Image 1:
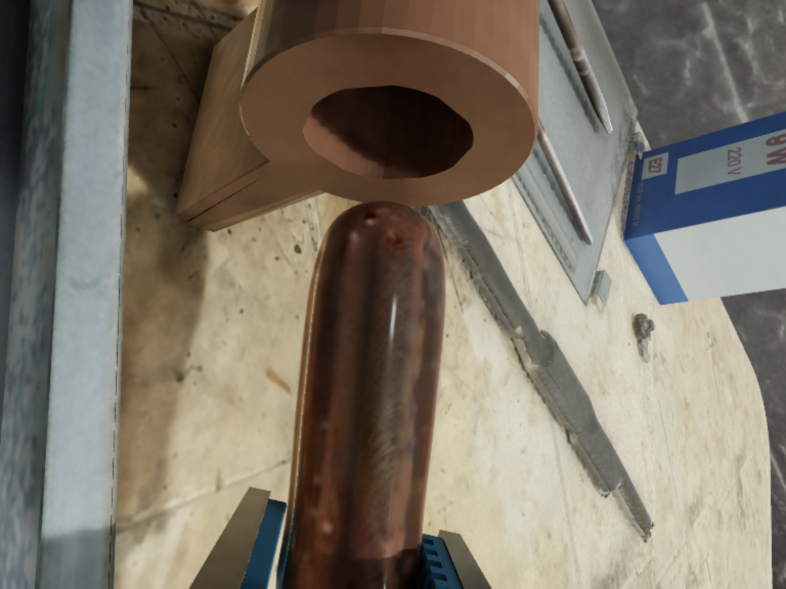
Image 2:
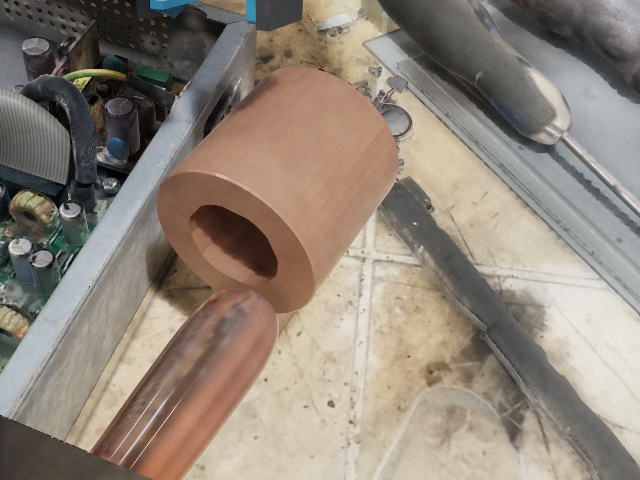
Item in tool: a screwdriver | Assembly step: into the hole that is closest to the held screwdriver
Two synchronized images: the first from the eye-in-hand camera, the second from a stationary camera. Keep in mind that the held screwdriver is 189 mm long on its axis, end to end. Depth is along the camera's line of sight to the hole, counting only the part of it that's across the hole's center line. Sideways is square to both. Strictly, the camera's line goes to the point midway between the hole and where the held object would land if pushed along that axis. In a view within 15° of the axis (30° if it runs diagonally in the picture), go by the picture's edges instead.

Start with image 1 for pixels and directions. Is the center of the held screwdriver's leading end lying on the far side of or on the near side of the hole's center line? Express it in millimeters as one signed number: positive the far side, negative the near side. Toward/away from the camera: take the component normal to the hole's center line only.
15
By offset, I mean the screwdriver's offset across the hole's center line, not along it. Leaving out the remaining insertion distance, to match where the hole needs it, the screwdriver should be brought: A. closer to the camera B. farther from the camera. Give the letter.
A
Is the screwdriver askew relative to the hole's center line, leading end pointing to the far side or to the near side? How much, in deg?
near side, 1°
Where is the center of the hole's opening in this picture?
(387, 138)
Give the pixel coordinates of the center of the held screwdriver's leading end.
(385, 211)
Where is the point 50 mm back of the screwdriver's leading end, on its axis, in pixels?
(357, 481)
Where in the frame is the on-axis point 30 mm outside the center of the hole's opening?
(369, 302)
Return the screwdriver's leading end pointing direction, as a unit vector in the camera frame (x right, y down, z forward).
[0.09, -0.94, 0.32]
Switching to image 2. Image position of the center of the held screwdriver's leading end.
(257, 303)
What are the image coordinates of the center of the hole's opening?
(232, 246)
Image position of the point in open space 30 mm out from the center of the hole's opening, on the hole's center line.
(166, 326)
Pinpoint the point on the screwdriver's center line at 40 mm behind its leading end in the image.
(169, 420)
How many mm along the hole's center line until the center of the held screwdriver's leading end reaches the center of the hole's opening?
6 mm
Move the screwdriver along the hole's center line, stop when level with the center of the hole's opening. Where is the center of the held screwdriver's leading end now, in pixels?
(268, 288)
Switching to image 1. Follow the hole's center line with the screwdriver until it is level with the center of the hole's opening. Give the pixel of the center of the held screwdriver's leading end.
(388, 183)
